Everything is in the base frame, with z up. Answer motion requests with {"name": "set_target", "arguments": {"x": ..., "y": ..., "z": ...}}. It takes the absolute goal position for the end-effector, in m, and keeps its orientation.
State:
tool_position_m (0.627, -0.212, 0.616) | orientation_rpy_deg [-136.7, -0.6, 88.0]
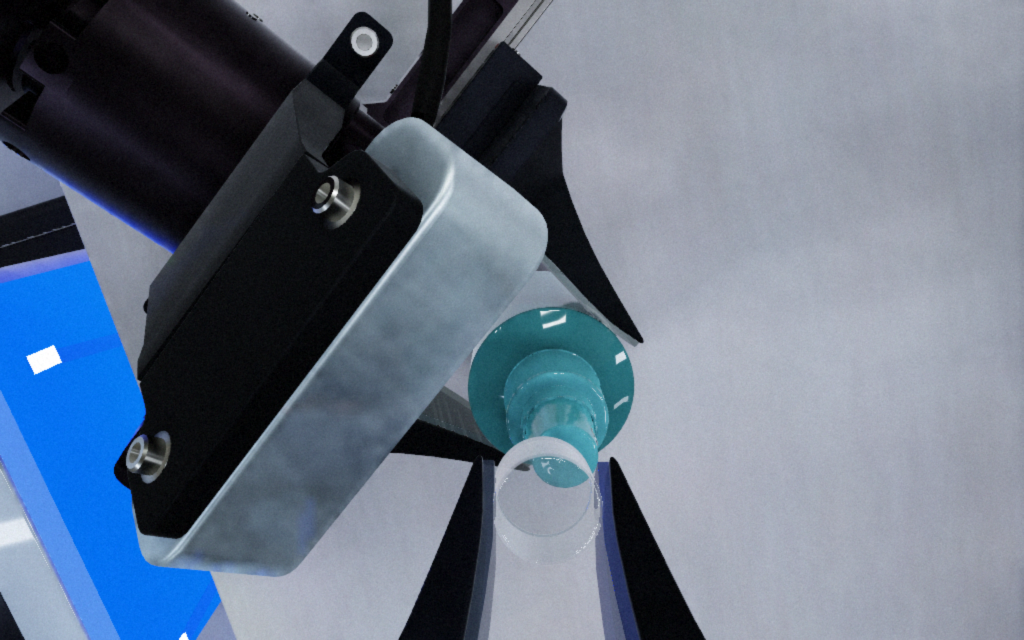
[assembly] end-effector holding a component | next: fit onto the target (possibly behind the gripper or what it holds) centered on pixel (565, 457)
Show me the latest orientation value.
[-136.7, -0.6, 88.0]
